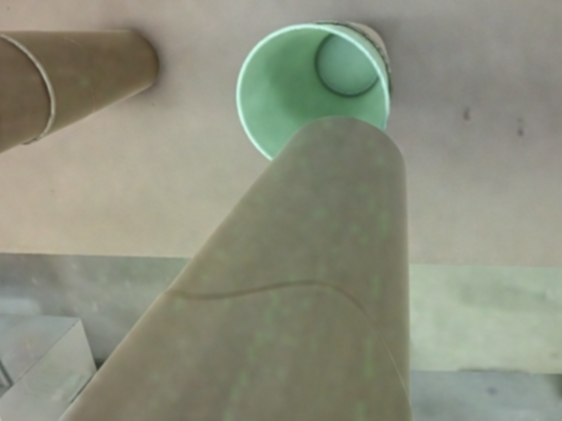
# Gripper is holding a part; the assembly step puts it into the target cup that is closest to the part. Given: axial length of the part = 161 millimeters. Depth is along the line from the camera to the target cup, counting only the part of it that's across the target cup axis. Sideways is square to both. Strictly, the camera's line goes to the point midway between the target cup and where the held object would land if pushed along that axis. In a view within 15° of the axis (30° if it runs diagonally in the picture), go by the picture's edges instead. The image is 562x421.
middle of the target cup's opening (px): (310,105)
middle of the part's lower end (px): (344,170)
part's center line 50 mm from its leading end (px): (321,235)
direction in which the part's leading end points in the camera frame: [0.17, -0.48, 0.86]
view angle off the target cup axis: 19°
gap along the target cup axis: 23.9 mm
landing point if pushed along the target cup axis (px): (350,154)
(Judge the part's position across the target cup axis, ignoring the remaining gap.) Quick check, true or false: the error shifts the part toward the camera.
False
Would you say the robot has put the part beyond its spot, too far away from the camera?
Yes
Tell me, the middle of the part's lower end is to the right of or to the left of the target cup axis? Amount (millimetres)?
right, 33.8 mm
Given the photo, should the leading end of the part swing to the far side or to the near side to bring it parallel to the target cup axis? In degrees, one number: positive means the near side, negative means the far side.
-11
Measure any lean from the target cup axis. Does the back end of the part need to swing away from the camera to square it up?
No
